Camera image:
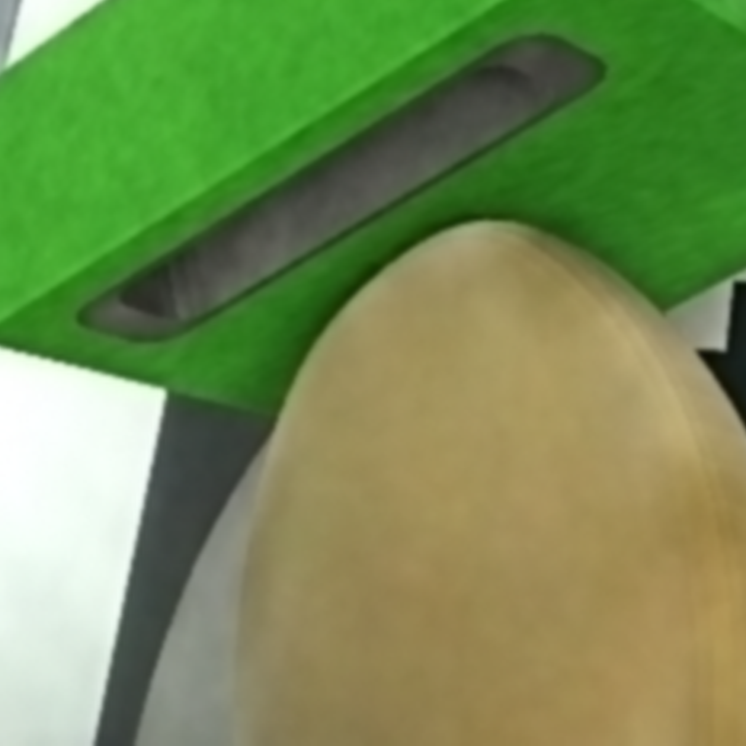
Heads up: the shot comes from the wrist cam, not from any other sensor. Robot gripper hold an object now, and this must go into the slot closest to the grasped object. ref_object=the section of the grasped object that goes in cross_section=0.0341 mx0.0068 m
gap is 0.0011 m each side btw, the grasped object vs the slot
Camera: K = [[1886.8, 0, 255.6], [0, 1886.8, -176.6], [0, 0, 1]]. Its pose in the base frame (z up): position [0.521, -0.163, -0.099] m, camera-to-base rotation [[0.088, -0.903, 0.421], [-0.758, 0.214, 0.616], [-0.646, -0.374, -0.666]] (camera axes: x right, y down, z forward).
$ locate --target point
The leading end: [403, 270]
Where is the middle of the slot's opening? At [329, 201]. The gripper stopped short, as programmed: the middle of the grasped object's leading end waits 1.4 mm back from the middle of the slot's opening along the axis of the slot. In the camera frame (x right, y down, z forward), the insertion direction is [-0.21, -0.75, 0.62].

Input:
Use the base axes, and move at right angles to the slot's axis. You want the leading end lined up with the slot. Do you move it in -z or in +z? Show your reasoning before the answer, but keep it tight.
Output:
Move right ≈ -3.9 mm, along [0.32, -0.79, -0.53]
Move away from the camera ≈ -11.2 mm, along [-0.20, 0.49, -0.85]
z: -3.9 × -0.53 + -11.2 × -0.85 = 11.6 mm
Answer: +z

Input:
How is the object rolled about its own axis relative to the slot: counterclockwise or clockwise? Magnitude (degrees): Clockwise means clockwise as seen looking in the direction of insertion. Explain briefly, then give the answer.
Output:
Across its leading end, its midline runs from [333, 327] to [476, 211]
Matched to the slot, that would run from [324, 323] to [486, 216]
So it's rolled about 7° counterclockwise
Answer: counterclockwise, 7°

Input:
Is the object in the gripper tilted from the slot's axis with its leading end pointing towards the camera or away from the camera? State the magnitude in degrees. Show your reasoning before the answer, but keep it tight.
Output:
If it were straight, the object would be seen about 65° from end-on
It's seen about 56° from end-on
Its back end leans 65 - 56 = 9° towards the camera, so its leading end points away from the camera
Answer: away, 9°

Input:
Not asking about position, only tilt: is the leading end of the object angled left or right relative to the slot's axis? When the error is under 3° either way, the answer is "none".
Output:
none

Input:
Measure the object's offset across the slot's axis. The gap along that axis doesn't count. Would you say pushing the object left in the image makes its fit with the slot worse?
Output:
No

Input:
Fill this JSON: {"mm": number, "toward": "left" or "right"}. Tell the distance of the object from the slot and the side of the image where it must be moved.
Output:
{"mm": 3.9, "toward": "left"}

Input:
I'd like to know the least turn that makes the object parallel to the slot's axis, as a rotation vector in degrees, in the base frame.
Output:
[3, -8, -3]

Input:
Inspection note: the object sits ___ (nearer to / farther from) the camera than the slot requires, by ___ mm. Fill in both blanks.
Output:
Farther from, 11.2 mm

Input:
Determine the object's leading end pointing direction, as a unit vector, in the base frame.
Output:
[0.89, 0.43, -0.15]

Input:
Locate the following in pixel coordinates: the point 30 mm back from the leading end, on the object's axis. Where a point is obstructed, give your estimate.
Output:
[502, 665]

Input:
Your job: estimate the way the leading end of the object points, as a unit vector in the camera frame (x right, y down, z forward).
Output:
[-0.15, -0.66, 0.74]

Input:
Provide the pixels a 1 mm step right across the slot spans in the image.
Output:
14.1

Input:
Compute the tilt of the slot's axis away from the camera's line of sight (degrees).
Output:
63°

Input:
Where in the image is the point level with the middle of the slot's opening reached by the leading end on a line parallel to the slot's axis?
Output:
[398, 253]
